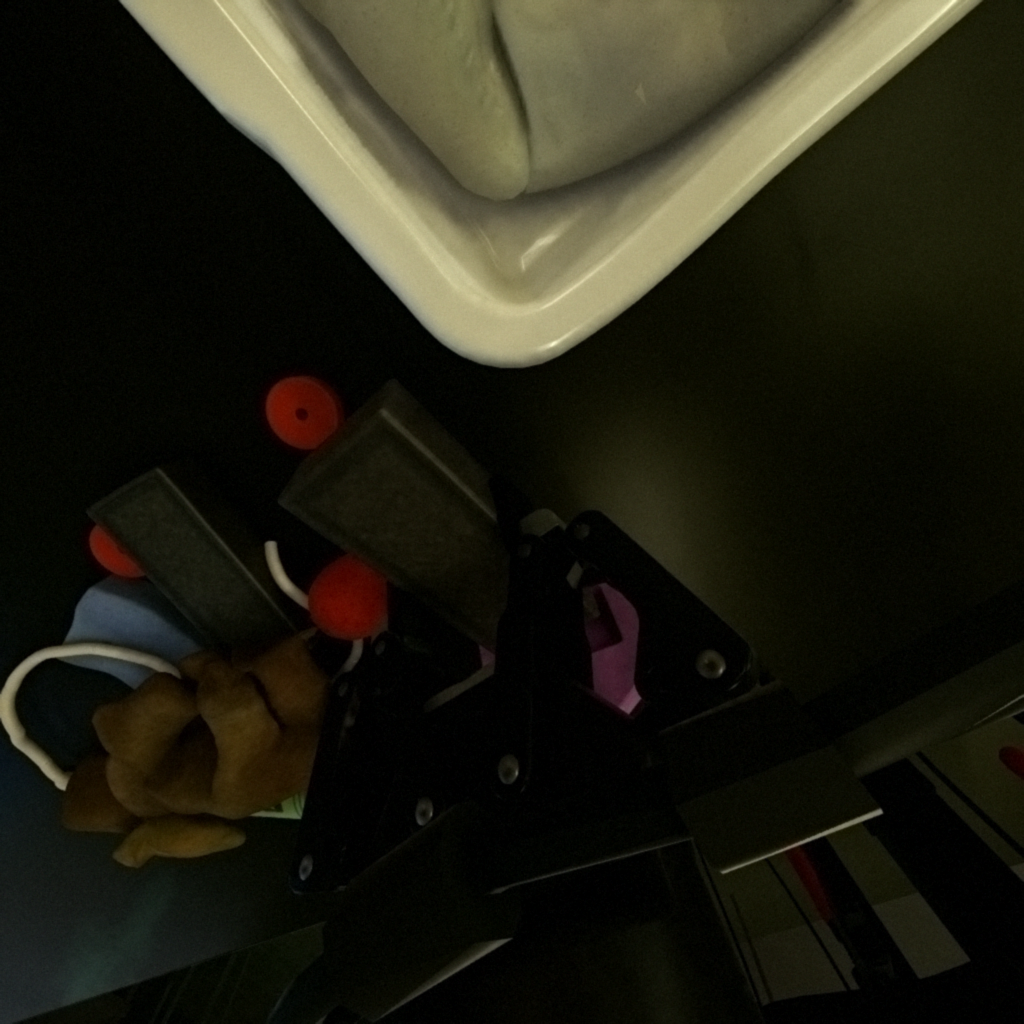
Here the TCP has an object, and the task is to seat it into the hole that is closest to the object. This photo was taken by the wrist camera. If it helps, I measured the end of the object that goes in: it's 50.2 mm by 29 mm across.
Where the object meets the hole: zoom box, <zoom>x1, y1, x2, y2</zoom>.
<zoom>260, 340, 670, 750</zoom>
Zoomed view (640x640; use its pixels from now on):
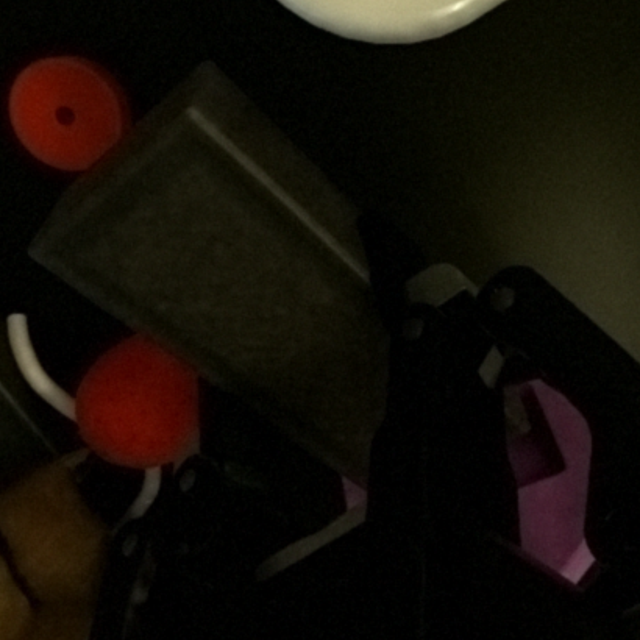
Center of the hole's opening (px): [468, 454]
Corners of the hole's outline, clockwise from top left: [381, 439], [530, 380], [568, 470], [402, 532]
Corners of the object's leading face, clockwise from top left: [385, 439], [509, 362], [534, 432], [395, 514]
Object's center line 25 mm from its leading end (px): [403, 393]
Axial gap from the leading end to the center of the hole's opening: 9 mm
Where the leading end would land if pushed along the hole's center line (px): [461, 448]
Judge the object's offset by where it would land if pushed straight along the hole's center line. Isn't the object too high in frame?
Yes
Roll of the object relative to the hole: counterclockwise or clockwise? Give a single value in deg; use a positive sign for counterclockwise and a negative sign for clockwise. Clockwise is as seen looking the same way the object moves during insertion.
1
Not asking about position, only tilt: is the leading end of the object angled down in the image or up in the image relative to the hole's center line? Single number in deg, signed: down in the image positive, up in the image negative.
10
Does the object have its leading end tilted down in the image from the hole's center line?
Yes
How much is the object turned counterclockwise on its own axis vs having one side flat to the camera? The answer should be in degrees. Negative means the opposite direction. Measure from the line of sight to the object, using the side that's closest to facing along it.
-28
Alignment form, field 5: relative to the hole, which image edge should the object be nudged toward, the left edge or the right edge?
Right edge
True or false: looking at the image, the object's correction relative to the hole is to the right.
True
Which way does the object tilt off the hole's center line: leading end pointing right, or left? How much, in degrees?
18 deg right
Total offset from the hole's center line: 3 mm
